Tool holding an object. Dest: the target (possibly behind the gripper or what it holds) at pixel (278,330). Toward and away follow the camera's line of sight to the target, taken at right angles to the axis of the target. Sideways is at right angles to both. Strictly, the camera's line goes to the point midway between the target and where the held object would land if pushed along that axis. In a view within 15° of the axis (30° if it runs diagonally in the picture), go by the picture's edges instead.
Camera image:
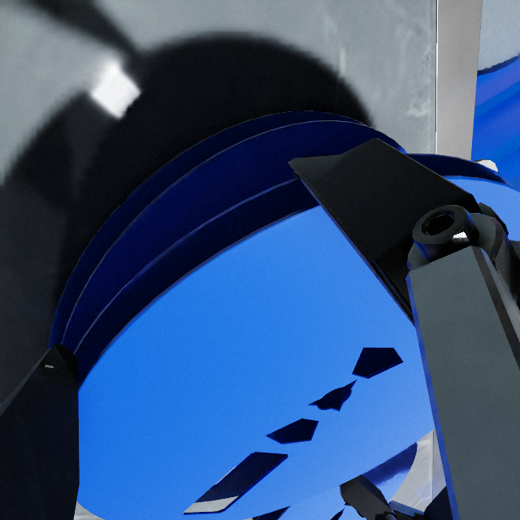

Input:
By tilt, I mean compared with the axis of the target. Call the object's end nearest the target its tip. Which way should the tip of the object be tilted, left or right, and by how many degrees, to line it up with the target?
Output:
Left, 13 degrees

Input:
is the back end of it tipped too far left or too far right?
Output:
left

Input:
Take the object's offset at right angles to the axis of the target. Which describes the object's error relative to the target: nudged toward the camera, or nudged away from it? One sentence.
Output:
It's nudged toward the camera.

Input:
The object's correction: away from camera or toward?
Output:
Away from the camera.

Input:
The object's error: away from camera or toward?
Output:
Toward the camera.
